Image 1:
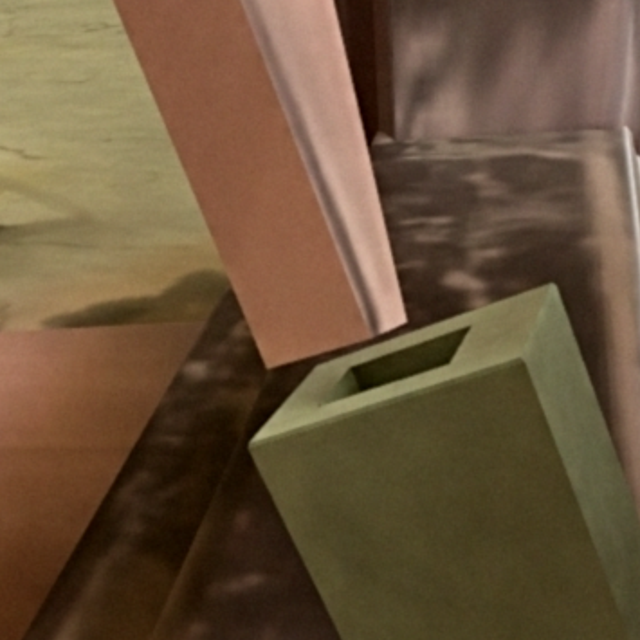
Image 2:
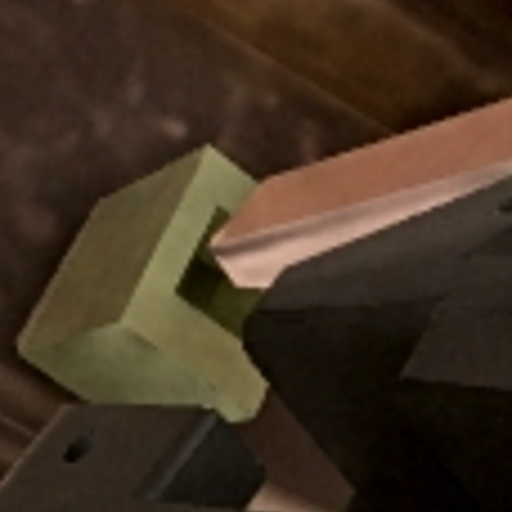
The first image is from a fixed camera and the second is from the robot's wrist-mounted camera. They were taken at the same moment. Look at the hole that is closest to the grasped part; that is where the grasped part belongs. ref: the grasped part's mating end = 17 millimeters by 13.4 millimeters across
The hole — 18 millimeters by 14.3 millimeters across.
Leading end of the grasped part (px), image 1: x=335, y=346
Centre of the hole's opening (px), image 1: x=395, y=365
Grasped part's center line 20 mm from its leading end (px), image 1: x=286, y=191
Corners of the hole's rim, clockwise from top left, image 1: x=349, y=366, x=472, y=324, x=449, y=364, x=317, y=407
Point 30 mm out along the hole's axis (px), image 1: x=299, y=138
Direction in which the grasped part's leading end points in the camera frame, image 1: [0.32, 0.93, 0.18]
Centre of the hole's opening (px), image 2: x=229, y=272
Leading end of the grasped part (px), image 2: x=250, y=231
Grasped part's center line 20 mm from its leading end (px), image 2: x=331, y=223
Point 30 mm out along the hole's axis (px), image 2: x=329, y=236
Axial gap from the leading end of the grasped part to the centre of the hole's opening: 5.5 mm
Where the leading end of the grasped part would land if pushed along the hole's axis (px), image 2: x=234, y=238
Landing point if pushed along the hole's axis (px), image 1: x=352, y=384

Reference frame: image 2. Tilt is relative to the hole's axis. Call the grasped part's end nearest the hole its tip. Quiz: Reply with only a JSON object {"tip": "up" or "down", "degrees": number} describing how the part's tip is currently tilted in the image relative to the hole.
{"tip": "up", "degrees": 9.5}

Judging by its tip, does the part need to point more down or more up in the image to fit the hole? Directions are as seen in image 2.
down

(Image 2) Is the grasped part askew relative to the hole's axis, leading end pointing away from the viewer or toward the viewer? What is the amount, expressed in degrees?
4.4 deg toward

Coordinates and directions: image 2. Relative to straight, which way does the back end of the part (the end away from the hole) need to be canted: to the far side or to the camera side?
Camera side

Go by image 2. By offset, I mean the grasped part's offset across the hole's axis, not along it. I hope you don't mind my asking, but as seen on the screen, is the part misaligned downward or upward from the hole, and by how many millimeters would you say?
Upward, 5.0 mm

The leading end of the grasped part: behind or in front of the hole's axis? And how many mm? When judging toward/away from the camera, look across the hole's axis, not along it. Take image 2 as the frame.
3.3 mm behind

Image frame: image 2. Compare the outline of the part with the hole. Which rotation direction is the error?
Clockwise

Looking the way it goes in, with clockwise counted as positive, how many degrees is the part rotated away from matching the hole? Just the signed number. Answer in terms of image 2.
+13.7

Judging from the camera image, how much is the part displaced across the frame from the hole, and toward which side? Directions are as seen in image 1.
6.0 mm toward the left

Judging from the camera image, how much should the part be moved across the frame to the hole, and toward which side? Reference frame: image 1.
6.0 mm toward the right
